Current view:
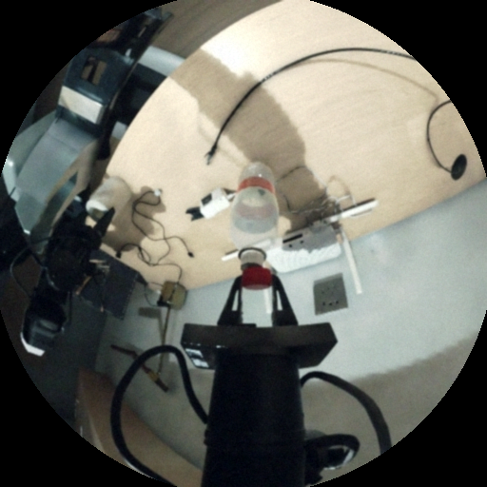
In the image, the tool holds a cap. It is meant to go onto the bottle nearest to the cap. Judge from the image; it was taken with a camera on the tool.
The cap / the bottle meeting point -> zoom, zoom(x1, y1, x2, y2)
zoom(220, 240, 320, 340)
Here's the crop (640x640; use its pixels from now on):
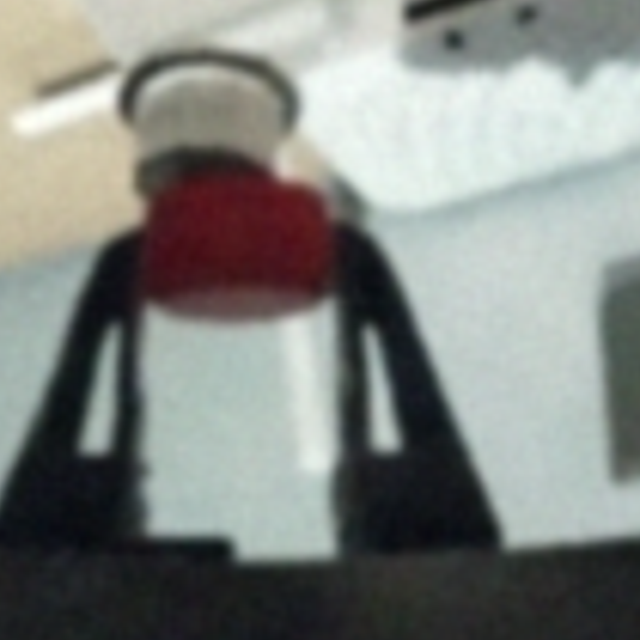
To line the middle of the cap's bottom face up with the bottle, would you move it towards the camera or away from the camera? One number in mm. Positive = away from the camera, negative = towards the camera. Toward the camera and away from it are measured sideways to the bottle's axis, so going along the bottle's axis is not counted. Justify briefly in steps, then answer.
Leading end at (236, 206), bottle at (204, 185)
Gap along the axis ≈ 5.1 mm
Pushed straight on, it lands at (237, 180)
Its miss has a component of 6.5 px towards the camera
Scale that way ≈ 3.03 px/mm
Offset = 6.5 / 3.03 = 2.1 mm
Final answer: 2.1
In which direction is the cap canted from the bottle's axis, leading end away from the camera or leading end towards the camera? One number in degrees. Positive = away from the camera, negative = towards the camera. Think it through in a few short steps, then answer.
If it were straight, the cap would be seen about 61° from end-on
It's seen about 72° from end-on
Its back end leans 72 - 61 = 11° away from the camera, so its leading end points towards the camera
Final answer: -11
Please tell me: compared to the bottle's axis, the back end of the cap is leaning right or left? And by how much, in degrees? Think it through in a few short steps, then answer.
Leading end at (236, 206)
10 mm back along its center line: (237, 265)
If it were straight, that would be at (234, 261)
The difference has a component of 4.2 px right
At about 6.22 px/mm, that's 4.2 / 6.22 = 0.7 mm
Its back end leans asin(0.7 / 10) = 4° that way, so its leading end points left
Final answer: 4° right
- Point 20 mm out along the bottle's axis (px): (197, 292)
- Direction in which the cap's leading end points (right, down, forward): [0.00, -0.89, 0.46]
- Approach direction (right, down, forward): [0.08, -0.78, 0.62]
